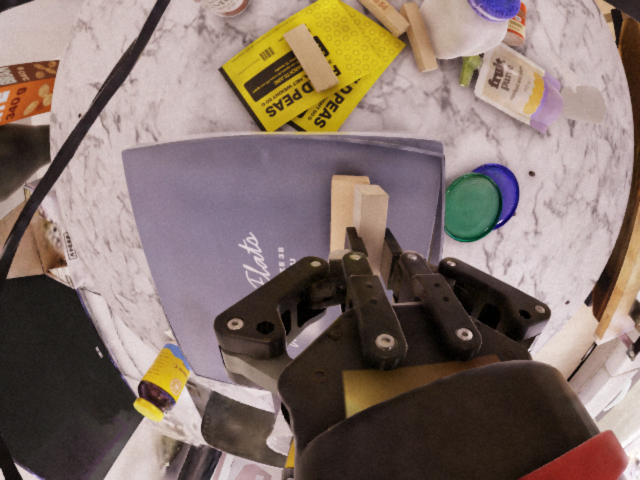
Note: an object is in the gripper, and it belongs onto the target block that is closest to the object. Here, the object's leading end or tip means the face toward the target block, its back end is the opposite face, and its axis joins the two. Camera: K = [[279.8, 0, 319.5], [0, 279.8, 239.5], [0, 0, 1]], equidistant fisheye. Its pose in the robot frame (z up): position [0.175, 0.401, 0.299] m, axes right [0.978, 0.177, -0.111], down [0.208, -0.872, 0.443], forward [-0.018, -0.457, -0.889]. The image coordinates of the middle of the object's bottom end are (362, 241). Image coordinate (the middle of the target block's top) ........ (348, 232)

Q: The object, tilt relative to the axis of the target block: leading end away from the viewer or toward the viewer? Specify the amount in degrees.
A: Away, 3 deg

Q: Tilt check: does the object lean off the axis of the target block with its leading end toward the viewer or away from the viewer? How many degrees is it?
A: Away, 3 deg

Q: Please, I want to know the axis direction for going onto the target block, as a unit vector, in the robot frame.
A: [0.00, 0.00, -1.00]

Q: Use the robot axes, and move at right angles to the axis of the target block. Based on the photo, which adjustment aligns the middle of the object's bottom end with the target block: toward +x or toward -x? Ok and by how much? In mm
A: -x, 9.1 mm

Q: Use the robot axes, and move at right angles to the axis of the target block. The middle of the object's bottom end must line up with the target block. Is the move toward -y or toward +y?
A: -y

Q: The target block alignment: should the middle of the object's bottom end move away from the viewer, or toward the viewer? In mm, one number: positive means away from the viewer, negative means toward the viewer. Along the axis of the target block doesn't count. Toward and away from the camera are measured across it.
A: +1.5

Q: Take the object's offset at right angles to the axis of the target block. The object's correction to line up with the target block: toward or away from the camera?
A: Away

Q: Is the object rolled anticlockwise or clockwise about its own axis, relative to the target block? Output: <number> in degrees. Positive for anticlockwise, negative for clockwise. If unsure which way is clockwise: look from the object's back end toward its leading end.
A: -1

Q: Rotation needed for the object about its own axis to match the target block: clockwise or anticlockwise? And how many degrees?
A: Anticlockwise, 1 deg

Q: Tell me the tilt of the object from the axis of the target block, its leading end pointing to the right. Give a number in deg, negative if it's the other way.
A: -8

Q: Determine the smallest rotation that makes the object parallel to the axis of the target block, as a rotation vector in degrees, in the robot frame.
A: [5, -7, 0]
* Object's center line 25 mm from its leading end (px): (369, 259)
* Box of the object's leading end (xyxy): [347, 184, 378, 290]
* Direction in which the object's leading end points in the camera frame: [-0.03, -0.39, 0.92]
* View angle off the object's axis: 26 deg
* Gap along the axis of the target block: 17.8 mm
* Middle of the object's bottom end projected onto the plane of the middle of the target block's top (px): (361, 230)
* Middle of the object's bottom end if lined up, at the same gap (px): (347, 243)
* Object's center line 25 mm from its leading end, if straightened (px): (363, 261)
